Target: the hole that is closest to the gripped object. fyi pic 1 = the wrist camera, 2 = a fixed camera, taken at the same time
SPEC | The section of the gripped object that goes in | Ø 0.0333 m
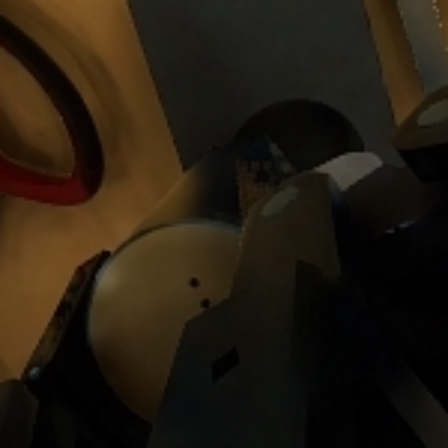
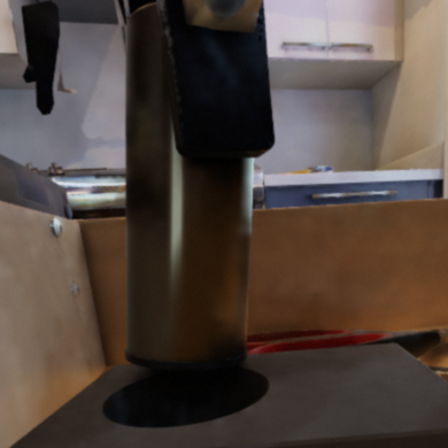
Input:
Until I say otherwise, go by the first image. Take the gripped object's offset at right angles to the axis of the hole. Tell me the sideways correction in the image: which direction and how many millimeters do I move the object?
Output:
Right, 17 mm
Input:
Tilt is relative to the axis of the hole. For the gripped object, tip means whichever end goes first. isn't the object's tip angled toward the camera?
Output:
no
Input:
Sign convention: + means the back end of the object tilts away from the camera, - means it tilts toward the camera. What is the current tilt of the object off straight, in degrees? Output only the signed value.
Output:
-7.1
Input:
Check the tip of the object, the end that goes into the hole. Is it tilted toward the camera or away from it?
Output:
Away from it
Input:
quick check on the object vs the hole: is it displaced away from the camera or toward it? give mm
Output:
away from the camera, 4 mm
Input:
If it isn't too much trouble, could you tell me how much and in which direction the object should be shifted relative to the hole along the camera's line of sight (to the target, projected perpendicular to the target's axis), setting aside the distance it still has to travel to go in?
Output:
4 mm toward the camera
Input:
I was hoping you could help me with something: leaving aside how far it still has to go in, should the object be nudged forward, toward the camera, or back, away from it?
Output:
forward
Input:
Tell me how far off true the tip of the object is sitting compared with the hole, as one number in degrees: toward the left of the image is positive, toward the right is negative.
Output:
-3.9°
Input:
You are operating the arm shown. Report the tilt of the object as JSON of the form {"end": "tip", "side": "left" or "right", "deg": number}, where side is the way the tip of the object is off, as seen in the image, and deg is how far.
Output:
{"end": "tip", "side": "right", "deg": 3.9}
